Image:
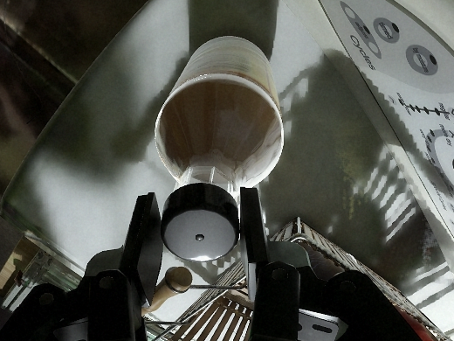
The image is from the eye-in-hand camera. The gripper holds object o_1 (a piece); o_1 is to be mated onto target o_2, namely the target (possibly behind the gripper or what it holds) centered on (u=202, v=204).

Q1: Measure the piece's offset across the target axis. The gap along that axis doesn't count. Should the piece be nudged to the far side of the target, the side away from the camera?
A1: No

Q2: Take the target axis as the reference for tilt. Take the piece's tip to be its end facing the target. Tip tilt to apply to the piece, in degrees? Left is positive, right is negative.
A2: -5°

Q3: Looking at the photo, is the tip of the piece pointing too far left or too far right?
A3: It's pointing too far left.
